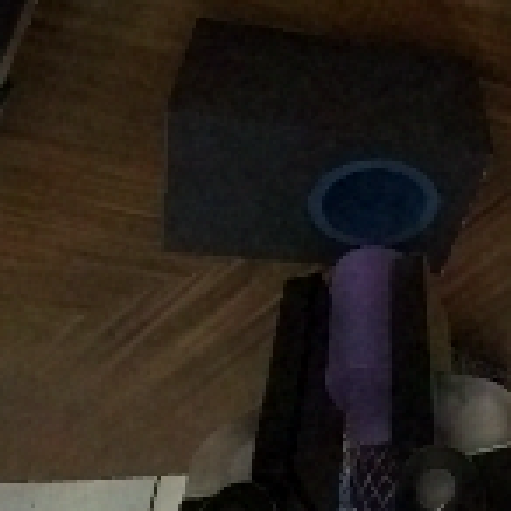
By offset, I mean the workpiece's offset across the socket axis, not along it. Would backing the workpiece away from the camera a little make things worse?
Yes

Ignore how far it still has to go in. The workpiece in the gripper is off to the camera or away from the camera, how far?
Away from the camera, 10.6 mm.
